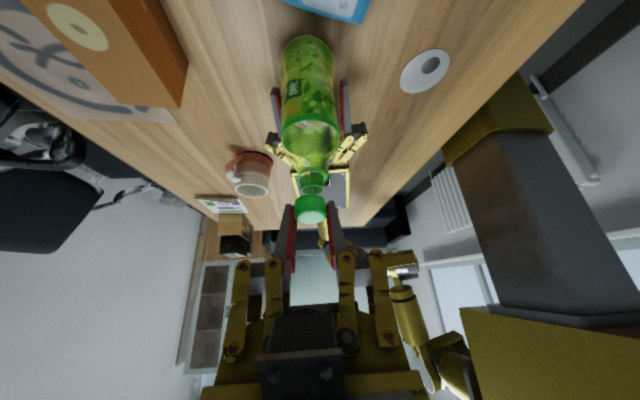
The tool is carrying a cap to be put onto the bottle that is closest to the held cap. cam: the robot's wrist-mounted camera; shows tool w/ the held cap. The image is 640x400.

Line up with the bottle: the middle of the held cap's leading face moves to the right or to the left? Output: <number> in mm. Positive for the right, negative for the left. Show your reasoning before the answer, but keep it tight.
Leading end at (310, 201), bottle at (312, 190)
Gap along the axis ≈ 13.4 mm
Pushed straight on, it lands at (309, 189)
Its miss has a component of 3.0 px to the left
Scale that way ≈ 1.03 px/mm
Offset = 3.0 / 1.03 = 2.9 mm
=> 2.9

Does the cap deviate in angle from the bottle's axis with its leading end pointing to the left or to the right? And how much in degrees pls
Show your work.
Leading end at (310, 201)
10 mm back along its center line: (310, 211)
If it were straight, that would be at (310, 212)
The difference has a component of 0.1 px to the right
At about 1.09 px/mm, that's 0.1 / 1.09 = 0.1 mm
Its tail end leans asin(0.1 / 10) = 1° that way, so its leading end points to the left
=> left, 1°

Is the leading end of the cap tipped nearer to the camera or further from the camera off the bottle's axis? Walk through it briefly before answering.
If it were straight, the cap would be seen about 68° from end-on
It's seen about 59° from end-on
Its tail end leans 68 - 59 = 9° nearer to the camera, so its leading end points further from the camera
=> further

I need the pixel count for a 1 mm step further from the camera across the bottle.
0.4

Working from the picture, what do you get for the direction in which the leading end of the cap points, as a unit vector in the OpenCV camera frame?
[-0.06, -0.86, 0.51]
